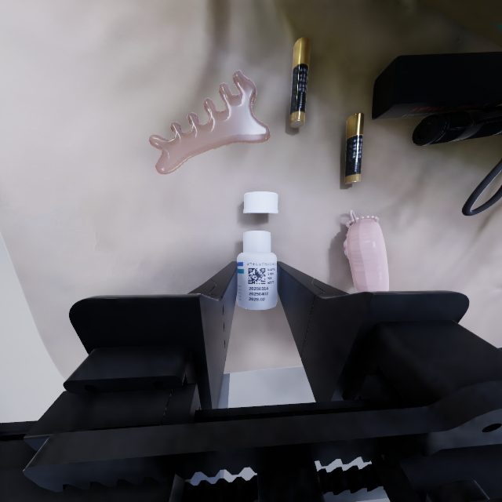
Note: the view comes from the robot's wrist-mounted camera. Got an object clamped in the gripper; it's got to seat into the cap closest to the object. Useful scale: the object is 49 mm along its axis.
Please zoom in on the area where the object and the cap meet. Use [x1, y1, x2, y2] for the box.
[190, 160, 330, 300]
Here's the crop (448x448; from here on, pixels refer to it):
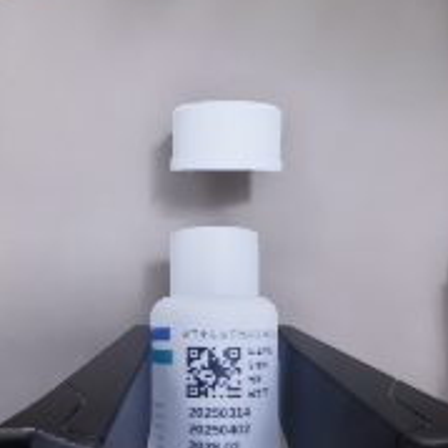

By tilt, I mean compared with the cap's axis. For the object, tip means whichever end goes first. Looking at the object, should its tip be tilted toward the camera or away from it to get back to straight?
toward

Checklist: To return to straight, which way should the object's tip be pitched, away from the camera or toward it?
The tip should be pitched 17° toward the camera.
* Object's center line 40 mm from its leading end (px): (214, 424)
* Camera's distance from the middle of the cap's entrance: 11.5 cm
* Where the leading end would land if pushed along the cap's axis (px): (215, 169)
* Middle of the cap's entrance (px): (225, 170)
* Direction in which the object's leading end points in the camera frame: [0.00, -1.00, 0.09]
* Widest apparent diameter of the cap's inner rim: 94 px
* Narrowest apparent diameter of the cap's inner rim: 3 px
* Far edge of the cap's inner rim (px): (225, 171)
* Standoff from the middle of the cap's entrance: 14 mm
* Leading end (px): (214, 236)
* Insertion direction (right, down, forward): [0.01, -0.98, -0.21]
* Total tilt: 17 degrees
